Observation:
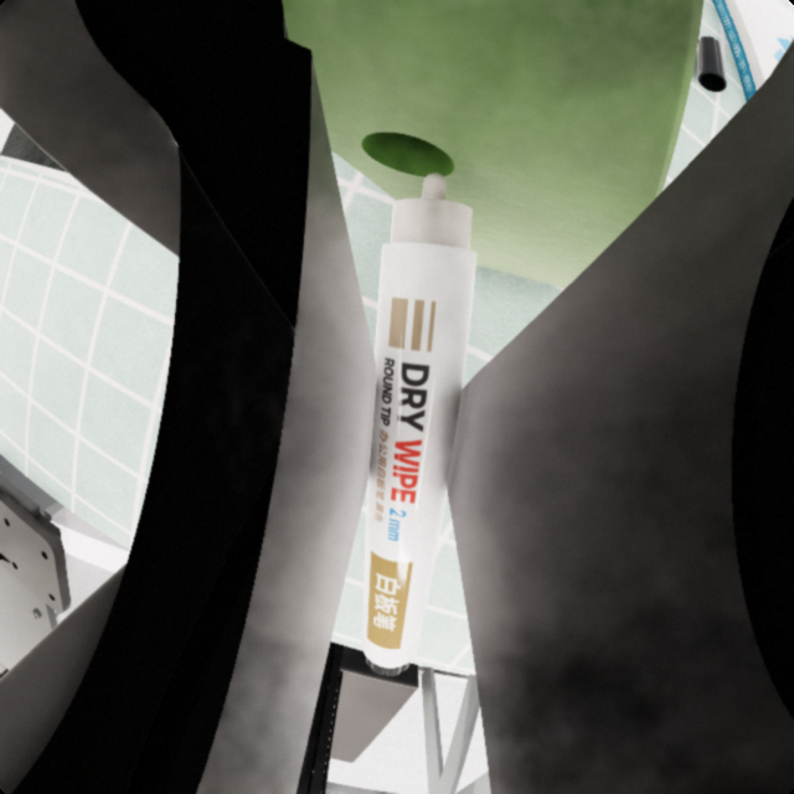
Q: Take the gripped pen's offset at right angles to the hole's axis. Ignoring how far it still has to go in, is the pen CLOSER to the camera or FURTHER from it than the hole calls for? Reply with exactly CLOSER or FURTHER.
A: CLOSER
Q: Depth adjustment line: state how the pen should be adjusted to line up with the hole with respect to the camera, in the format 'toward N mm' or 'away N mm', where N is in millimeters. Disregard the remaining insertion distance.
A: away 2.8 mm
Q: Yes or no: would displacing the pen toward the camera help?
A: No
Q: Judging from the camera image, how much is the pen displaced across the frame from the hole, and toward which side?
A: 5.4 mm toward the right
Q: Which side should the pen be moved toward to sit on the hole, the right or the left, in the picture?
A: left
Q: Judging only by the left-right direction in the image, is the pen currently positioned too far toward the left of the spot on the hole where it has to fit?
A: No
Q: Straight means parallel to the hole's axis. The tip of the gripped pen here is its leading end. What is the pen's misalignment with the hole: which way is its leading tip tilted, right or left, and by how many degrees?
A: Left, 13 degrees
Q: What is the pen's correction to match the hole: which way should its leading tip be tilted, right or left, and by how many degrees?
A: Right, 13 degrees
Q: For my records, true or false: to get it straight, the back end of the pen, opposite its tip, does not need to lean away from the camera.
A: True
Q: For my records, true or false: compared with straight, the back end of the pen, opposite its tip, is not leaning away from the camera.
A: False
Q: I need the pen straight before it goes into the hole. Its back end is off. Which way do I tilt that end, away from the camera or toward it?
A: Toward the camera.
